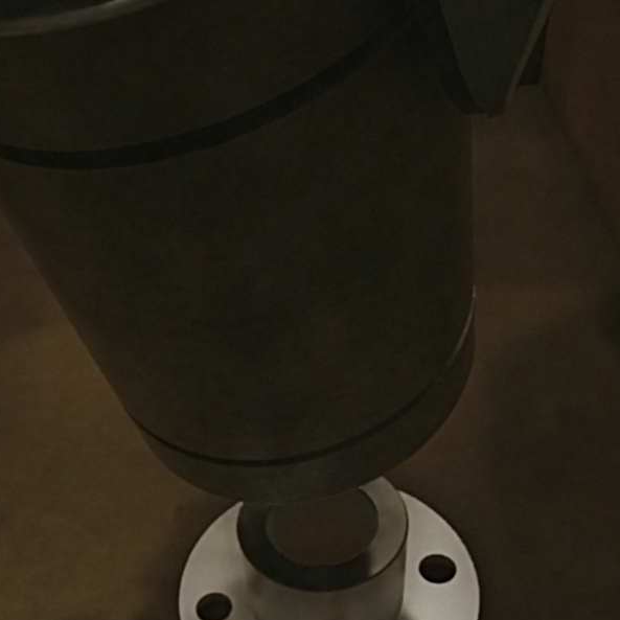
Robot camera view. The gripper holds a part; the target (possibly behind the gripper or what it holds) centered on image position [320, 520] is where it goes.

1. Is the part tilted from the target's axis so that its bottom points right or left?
Right

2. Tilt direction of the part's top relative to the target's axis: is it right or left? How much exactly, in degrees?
8° left
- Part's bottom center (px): [294, 354]

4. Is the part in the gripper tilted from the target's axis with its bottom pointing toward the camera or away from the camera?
Away

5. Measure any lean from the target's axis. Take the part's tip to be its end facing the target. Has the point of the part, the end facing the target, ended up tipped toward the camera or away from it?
Away from it
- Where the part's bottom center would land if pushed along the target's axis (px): [304, 479]
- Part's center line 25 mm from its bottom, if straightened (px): [282, 200]
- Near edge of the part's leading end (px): [308, 504]

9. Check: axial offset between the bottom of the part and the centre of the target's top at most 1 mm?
No
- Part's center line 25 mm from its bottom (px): [256, 229]

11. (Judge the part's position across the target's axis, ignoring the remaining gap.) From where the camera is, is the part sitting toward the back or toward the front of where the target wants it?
back

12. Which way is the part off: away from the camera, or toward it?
away
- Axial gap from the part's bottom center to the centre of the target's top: 28.0 mm
